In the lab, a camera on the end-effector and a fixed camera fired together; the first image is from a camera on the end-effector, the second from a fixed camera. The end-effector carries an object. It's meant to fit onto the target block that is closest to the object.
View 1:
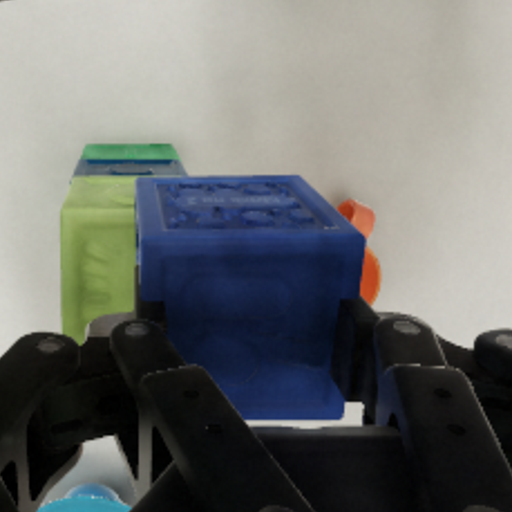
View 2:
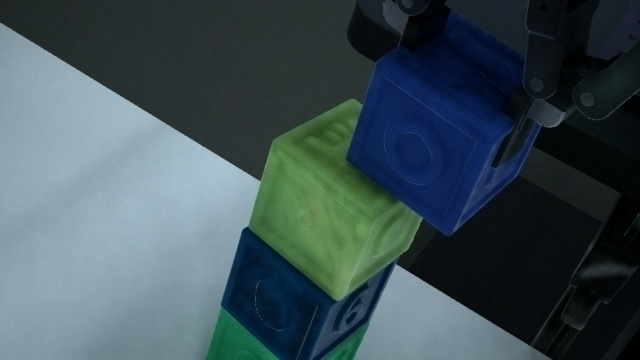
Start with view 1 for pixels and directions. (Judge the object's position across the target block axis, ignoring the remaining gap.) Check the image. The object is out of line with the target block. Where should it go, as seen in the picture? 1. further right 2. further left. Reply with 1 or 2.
2

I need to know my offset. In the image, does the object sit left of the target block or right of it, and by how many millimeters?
Right of it, 28.7 mm

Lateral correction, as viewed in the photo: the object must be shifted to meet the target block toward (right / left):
Left

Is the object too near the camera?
Yes

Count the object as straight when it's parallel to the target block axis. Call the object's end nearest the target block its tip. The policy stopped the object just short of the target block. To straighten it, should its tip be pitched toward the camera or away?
Its tip should be pitched away from the camera.
